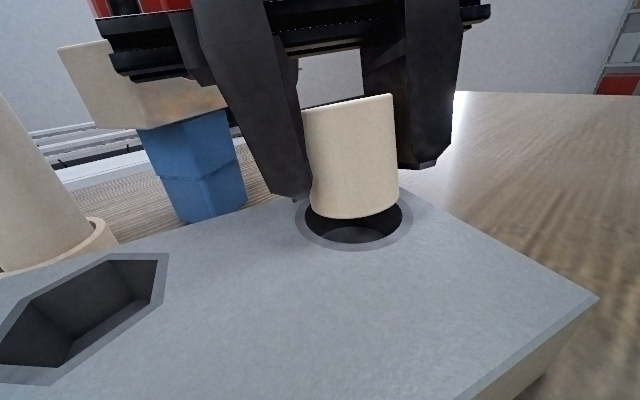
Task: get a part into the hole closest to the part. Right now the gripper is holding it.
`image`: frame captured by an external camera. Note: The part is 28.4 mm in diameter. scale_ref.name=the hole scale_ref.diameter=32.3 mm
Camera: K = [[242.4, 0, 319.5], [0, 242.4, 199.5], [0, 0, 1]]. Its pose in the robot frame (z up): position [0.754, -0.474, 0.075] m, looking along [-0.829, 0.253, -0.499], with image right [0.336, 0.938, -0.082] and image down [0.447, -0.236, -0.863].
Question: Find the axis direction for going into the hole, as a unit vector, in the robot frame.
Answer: [0.00, 0.00, -1.00]

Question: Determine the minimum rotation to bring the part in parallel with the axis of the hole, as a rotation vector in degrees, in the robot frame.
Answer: [-3, 10, 0]

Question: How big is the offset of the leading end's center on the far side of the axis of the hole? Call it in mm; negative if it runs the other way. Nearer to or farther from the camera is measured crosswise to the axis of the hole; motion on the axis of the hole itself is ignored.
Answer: 0

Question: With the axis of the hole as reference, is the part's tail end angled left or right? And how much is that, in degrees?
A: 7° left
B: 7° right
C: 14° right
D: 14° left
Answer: A

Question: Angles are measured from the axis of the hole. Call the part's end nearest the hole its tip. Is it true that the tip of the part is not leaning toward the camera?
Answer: No

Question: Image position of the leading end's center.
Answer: [354, 199]

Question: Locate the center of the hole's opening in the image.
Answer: [352, 212]

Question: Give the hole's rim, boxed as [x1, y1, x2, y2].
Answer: [304, 189, 402, 243]

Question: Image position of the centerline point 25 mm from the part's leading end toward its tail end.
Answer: [342, 121]

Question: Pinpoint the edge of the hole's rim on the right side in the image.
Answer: [401, 211]

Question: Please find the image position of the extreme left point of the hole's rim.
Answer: [305, 212]

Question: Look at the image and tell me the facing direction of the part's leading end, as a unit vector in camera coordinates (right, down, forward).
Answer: [0.18, 0.91, 0.36]

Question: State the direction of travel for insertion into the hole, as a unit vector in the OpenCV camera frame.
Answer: [0.08, 0.86, 0.50]

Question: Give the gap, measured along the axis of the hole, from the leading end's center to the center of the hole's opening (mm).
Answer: 5 mm

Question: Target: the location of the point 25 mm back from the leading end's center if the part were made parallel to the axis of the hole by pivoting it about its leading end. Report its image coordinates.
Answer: [352, 121]

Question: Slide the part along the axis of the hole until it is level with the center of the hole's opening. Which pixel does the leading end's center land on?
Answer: [354, 211]
